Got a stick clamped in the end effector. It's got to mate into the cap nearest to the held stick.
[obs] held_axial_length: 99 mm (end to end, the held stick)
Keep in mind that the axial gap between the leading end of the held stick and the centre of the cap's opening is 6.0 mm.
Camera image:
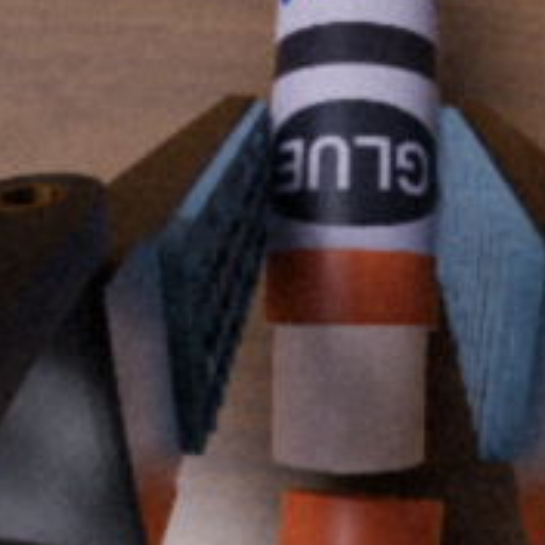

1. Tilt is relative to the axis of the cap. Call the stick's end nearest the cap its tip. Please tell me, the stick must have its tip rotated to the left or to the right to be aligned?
To the left.

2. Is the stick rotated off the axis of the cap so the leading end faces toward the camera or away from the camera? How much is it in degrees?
11.5 degrees away

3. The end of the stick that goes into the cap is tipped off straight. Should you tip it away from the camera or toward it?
toward

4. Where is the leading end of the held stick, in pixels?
[347, 457]

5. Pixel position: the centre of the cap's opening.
[363, 496]

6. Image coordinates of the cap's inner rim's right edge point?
[435, 502]

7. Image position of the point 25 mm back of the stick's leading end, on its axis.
[351, 294]

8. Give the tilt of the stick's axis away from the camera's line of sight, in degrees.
79.5

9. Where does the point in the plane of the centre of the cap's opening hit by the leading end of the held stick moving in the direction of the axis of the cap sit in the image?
[344, 497]
